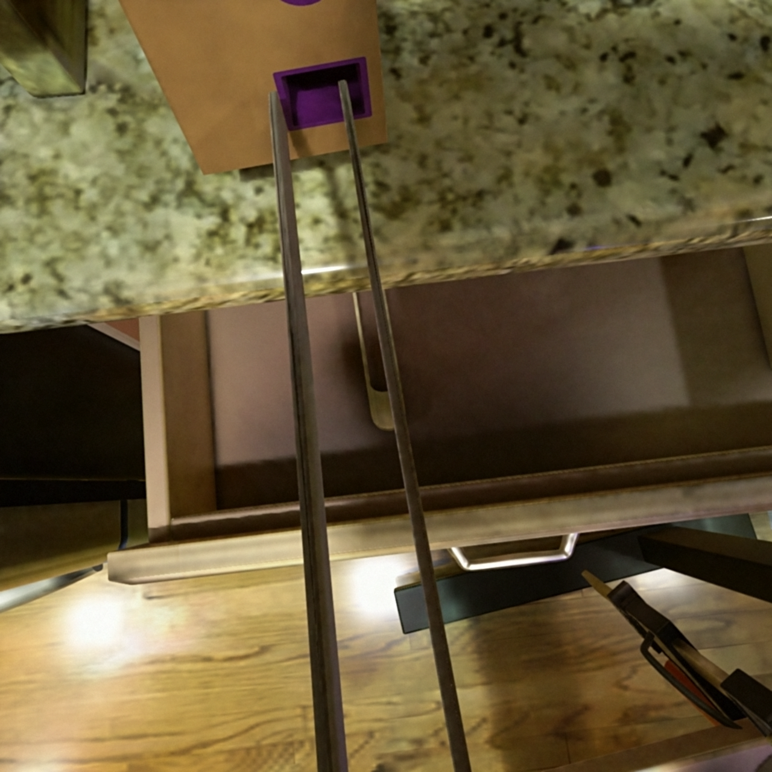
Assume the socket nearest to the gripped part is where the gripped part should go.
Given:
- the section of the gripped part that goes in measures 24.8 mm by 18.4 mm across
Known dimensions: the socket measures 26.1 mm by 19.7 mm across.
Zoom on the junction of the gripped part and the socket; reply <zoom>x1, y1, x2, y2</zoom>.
<zoom>70, 0, 450, 380</zoom>
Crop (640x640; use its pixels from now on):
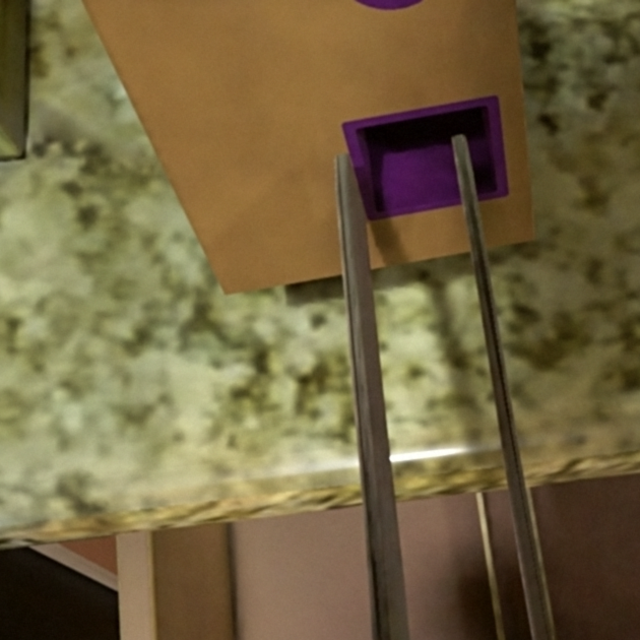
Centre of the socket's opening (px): (429, 161)
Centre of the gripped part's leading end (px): (407, 180)
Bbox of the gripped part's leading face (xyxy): [334, 130, 475, 226]
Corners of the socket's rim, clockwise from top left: (354, 128), (487, 105), (497, 191), (376, 212)
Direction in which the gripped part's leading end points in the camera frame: [-0.14, -0.86, 0.48]
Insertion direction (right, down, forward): [-0.16, -0.90, 0.41]
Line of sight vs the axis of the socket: 38°
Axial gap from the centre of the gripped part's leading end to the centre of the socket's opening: 10.2 mm
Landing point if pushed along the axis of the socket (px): (401, 144)
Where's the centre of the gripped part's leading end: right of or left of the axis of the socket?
Left
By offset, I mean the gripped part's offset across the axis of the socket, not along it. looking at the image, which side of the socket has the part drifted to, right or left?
left
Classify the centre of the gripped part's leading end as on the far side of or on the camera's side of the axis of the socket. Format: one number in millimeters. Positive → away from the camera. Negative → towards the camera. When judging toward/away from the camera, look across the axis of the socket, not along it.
-4.6
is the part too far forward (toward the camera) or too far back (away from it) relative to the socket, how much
too far forward, 4.6 mm
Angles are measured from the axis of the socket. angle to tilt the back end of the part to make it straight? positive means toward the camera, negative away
-5°
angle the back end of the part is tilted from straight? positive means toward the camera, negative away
+5°
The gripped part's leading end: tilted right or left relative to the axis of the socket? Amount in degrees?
1° right
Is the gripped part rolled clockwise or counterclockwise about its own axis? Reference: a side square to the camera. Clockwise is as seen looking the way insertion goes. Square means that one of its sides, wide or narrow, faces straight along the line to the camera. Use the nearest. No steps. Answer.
Counterclockwise
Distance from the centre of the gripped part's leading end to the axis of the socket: 6.8 mm
